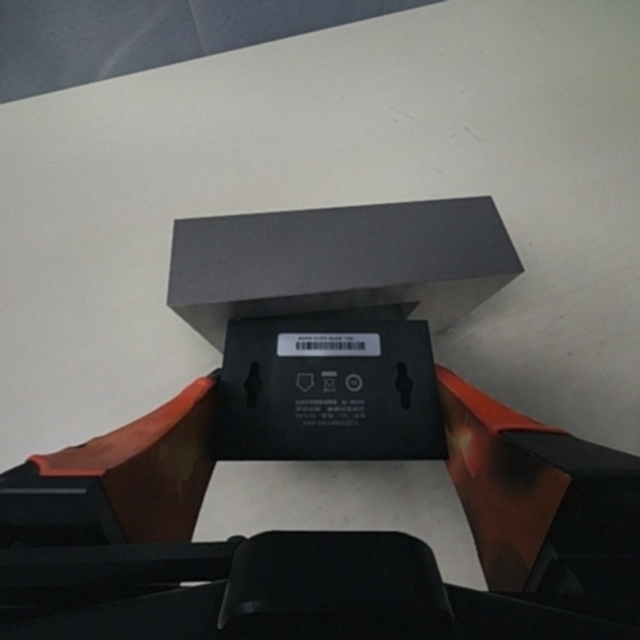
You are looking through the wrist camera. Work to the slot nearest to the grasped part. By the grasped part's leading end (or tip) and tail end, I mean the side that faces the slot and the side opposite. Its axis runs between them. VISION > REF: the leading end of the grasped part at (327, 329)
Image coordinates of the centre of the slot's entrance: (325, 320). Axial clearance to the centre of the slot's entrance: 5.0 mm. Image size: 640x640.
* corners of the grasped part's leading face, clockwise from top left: (227, 319), (427, 320), (410, 337), (241, 337)
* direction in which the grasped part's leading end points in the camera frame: [0.00, -0.93, 0.38]
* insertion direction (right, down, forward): [-0.12, -0.92, 0.37]
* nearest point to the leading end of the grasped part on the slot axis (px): (326, 330)
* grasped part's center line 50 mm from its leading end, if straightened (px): (343, 451)
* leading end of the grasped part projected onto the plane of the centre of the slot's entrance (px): (325, 319)
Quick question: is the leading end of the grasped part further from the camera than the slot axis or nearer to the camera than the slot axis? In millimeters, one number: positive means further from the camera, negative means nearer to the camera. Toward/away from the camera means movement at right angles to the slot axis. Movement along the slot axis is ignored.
-1.6
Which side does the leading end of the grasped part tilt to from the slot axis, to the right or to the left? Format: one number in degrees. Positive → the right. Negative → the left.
7
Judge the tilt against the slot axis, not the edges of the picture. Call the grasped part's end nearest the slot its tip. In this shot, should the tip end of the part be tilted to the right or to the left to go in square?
It should be tilted to the left.
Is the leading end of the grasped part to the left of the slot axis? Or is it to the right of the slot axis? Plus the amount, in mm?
right, 0.4 mm
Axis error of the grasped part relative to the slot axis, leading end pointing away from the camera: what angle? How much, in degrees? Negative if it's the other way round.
1
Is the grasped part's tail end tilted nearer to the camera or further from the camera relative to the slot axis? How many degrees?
nearer, 1 deg
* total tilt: 7 deg
